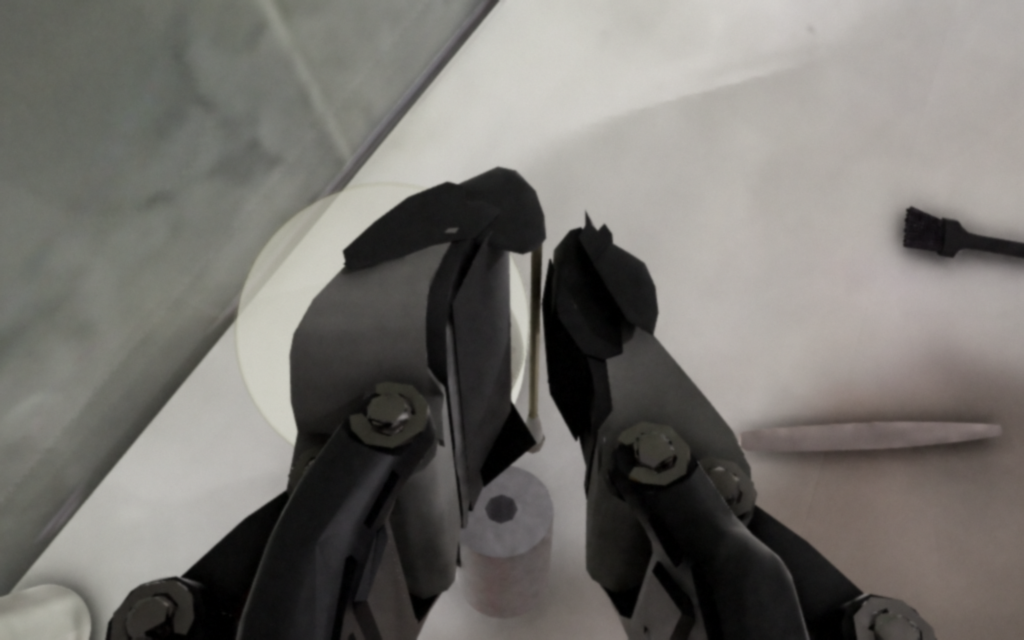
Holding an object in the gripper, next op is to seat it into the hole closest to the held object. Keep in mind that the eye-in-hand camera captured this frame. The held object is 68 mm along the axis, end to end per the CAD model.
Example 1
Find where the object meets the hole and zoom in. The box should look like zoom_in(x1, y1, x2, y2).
zoom_in(430, 340, 640, 550)
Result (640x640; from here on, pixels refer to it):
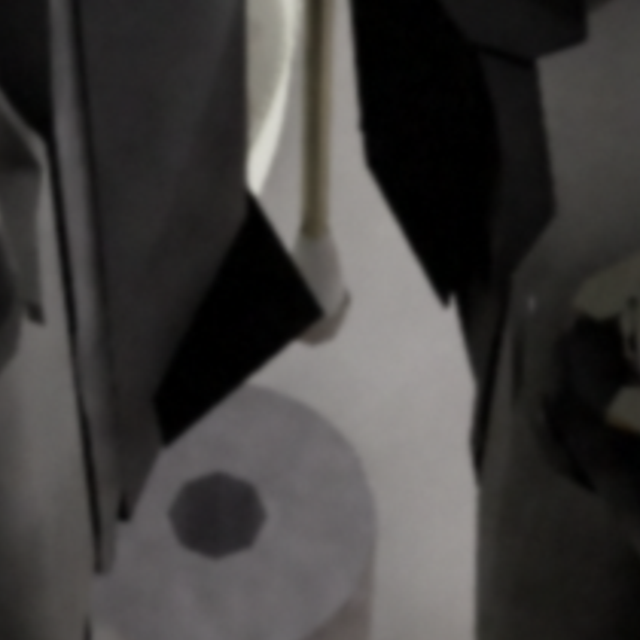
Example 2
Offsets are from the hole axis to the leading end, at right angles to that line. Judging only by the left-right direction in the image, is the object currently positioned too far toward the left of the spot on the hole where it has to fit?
No
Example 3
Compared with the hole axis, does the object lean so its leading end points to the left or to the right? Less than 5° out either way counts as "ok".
ok
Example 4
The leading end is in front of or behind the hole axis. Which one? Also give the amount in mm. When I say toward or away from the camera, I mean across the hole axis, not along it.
0.0 mm
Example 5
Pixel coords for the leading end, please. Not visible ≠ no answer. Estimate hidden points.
(312, 332)
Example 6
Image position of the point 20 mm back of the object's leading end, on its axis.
(316, 168)
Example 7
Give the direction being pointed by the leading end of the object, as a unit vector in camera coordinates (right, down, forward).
[0.01, 0.72, 0.70]
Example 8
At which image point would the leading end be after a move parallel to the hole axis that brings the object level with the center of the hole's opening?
(308, 513)
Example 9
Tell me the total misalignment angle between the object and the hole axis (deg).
1°
